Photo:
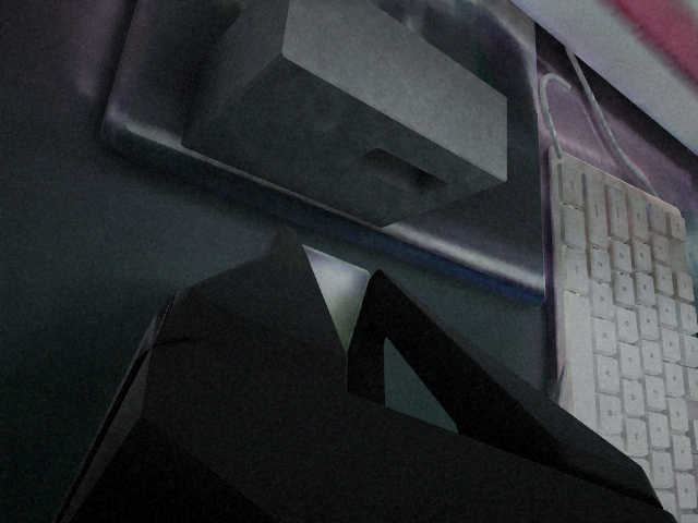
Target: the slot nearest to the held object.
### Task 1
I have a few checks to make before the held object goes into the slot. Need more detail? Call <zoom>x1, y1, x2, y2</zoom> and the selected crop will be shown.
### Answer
<zoom>120, 0, 540, 420</zoom>
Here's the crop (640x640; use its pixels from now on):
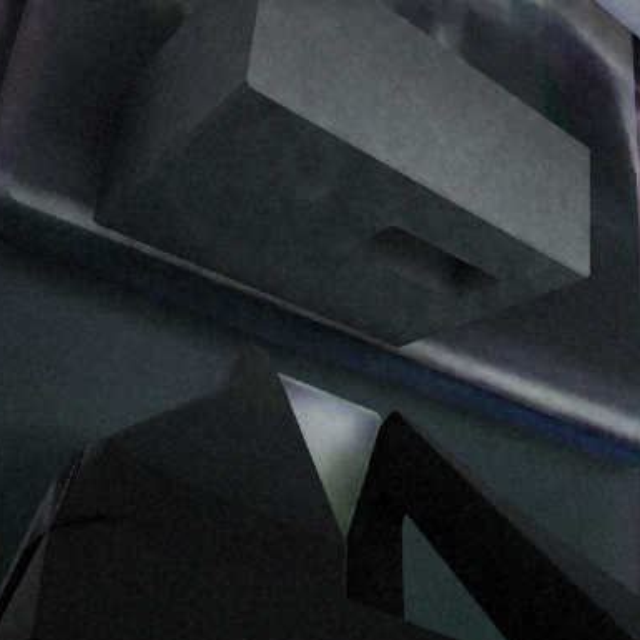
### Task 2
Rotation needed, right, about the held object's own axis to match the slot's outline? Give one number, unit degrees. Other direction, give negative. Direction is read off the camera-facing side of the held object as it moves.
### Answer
21
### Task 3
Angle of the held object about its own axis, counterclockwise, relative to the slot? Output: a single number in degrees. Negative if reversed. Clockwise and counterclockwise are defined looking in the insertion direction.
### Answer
21
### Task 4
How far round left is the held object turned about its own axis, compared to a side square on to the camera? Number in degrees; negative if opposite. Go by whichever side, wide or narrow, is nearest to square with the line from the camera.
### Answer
-9
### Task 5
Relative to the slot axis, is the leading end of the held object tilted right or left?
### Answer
right
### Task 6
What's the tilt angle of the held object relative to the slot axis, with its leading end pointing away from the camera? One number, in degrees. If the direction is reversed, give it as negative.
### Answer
2
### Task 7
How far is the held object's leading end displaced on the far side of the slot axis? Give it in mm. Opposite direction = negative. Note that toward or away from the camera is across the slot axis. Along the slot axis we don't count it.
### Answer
-10
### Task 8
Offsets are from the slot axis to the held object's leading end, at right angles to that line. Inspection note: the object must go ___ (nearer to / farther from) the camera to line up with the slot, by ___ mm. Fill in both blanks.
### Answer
Farther from, 10 mm
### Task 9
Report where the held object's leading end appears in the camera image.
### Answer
(311, 394)
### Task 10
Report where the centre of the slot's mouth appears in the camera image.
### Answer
(426, 265)
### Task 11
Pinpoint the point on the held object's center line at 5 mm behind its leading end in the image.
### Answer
(302, 421)
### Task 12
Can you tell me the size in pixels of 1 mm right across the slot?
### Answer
5.3
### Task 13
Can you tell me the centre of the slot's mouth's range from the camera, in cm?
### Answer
16.5 cm
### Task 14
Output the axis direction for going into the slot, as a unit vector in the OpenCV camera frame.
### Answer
[0.09, -0.94, 0.33]
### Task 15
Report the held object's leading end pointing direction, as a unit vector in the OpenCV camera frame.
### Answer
[0.29, -0.89, 0.35]
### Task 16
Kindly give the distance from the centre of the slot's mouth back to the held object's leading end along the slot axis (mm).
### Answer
32
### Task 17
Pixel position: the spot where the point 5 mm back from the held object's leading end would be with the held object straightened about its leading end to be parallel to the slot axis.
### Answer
(308, 422)
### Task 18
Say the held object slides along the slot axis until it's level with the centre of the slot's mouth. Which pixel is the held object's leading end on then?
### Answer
(330, 229)
